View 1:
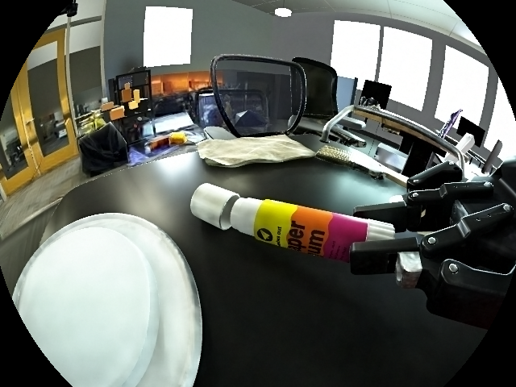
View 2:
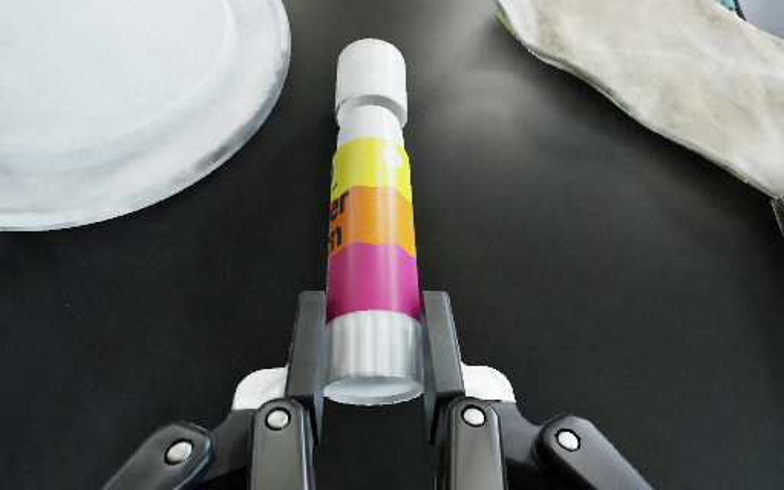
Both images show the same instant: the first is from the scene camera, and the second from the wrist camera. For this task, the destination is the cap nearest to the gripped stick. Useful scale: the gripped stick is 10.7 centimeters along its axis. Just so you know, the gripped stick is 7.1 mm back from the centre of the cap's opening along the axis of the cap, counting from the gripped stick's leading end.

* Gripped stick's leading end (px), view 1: (238, 213)
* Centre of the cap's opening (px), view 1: (231, 212)
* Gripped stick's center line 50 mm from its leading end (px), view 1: (303, 229)
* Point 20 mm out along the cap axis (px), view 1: (253, 221)
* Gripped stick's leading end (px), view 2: (370, 127)
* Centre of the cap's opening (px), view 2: (371, 118)
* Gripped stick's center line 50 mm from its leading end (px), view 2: (371, 227)
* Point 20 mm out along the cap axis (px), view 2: (370, 157)
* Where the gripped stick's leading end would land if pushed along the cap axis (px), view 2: (370, 114)
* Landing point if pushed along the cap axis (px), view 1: (230, 210)
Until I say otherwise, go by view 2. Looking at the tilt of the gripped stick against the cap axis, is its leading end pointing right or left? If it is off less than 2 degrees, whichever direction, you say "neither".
neither
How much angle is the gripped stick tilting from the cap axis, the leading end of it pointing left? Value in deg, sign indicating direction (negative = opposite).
1
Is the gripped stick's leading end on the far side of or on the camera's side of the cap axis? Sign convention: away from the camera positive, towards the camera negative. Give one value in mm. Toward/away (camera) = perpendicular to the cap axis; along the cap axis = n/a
-2.4
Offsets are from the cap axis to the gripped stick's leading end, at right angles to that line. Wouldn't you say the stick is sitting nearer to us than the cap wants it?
Yes
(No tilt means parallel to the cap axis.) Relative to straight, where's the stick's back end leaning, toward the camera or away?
It's leaning toward the camera.
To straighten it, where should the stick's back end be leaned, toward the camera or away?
It should be leaned away from the camera.
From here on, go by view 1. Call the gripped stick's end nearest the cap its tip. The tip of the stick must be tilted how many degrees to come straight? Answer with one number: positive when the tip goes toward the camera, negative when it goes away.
+6°
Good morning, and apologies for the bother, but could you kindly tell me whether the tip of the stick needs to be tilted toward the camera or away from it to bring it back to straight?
Toward
